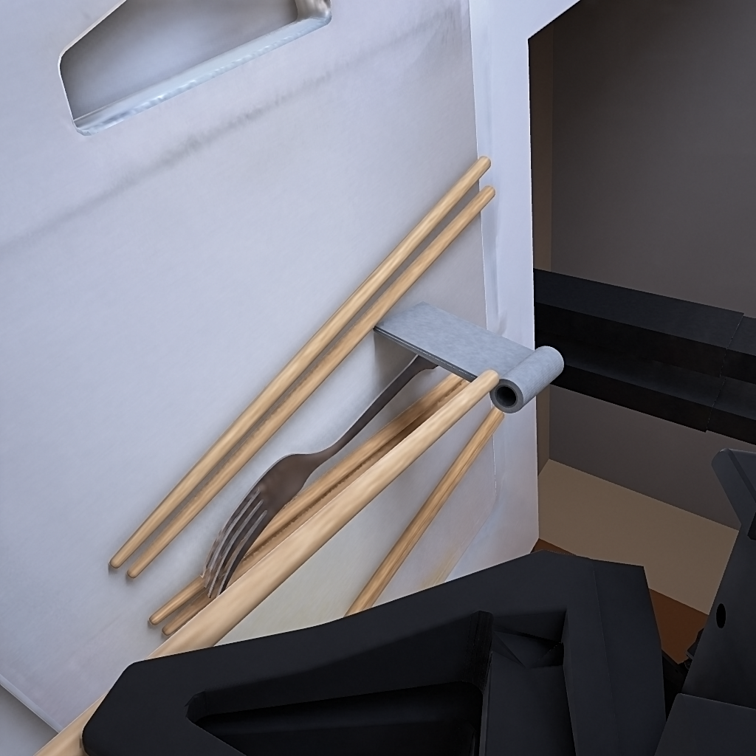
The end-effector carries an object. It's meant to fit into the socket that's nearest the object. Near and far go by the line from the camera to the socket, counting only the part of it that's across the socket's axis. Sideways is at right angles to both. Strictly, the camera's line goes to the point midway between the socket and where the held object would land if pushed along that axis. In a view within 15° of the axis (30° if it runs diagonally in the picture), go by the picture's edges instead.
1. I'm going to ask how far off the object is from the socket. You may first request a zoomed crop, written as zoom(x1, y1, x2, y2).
zoom(430, 310, 530, 410)
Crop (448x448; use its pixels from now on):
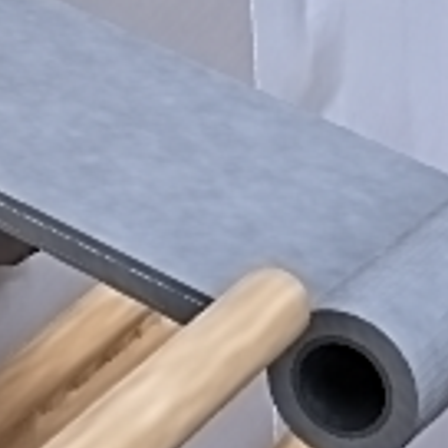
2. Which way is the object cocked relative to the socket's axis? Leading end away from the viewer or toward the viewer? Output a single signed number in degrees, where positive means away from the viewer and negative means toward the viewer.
9
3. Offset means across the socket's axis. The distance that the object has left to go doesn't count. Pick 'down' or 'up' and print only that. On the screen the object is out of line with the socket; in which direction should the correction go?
down
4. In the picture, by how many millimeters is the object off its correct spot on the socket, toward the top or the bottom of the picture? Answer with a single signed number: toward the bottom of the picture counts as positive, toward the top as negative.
-9.3 mm
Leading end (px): [277, 301]
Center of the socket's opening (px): [341, 387]
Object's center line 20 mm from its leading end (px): [191, 377]
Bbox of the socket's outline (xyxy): [298, 342, 385, 431]
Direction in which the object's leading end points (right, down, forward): [0.49, -0.31, 0.81]
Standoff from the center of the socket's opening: 0.12 cm
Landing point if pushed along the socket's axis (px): [283, 296]
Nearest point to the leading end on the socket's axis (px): [335, 392]
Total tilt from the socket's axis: 9°
